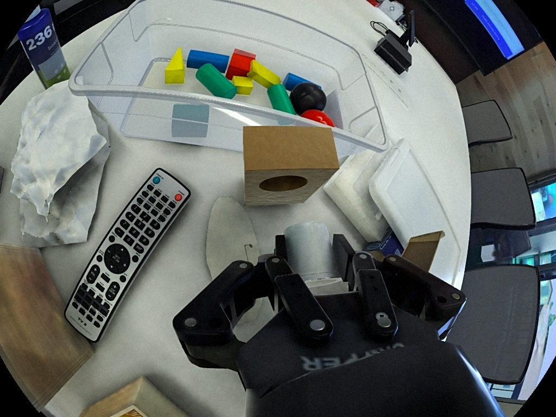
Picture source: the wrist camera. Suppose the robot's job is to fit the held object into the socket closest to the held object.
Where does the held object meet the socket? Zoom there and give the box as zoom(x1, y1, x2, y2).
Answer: zoom(210, 130, 390, 310)
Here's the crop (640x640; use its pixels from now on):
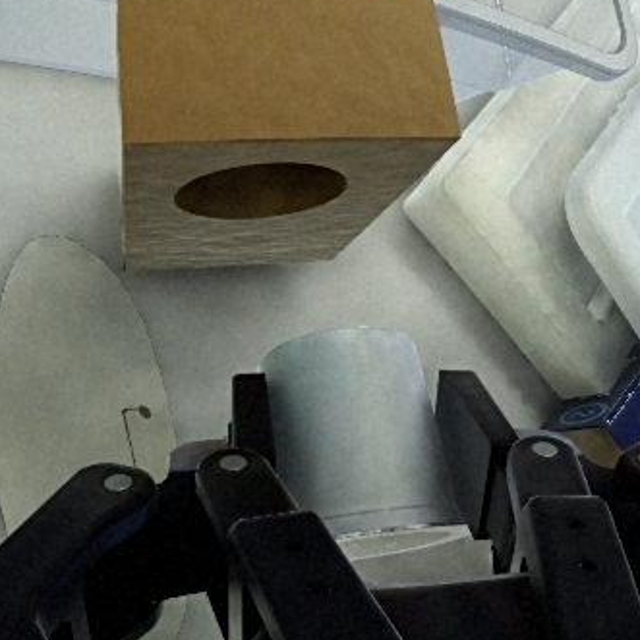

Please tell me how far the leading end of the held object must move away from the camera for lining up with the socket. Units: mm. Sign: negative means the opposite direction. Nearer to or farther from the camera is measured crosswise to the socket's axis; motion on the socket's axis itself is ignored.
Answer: 1.9

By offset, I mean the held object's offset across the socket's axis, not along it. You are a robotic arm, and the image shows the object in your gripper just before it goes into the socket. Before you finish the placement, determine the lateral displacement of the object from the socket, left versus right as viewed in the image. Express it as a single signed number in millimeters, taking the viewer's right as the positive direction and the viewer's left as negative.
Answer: +13.6 mm

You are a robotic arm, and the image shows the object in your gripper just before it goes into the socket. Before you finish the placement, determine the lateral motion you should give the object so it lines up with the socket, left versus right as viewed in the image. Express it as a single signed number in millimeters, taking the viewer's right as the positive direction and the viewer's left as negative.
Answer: -13.6 mm

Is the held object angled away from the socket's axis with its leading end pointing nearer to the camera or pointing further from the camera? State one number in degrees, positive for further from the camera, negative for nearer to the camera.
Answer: 14.7

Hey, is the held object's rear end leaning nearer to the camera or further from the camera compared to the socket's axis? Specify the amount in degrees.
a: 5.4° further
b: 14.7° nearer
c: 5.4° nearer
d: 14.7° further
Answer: b

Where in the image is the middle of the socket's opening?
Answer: (260, 193)

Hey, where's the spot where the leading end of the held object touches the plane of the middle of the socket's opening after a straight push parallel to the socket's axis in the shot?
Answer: (316, 185)

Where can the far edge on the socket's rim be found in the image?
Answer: (266, 217)

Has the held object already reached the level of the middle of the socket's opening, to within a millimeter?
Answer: No

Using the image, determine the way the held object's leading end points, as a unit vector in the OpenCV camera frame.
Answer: [-0.09, -0.89, 0.45]

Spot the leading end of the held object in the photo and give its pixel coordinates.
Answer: (335, 357)

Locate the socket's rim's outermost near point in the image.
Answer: (254, 164)

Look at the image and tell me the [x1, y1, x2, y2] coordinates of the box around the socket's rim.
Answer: [173, 162, 347, 219]

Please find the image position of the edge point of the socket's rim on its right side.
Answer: (347, 184)

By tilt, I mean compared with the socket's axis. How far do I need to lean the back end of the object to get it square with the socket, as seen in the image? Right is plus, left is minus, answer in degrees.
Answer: -1.6°

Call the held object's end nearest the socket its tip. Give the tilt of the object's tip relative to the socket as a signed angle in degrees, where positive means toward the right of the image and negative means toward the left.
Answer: -1.6°

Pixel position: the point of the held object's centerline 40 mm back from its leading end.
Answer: (359, 528)
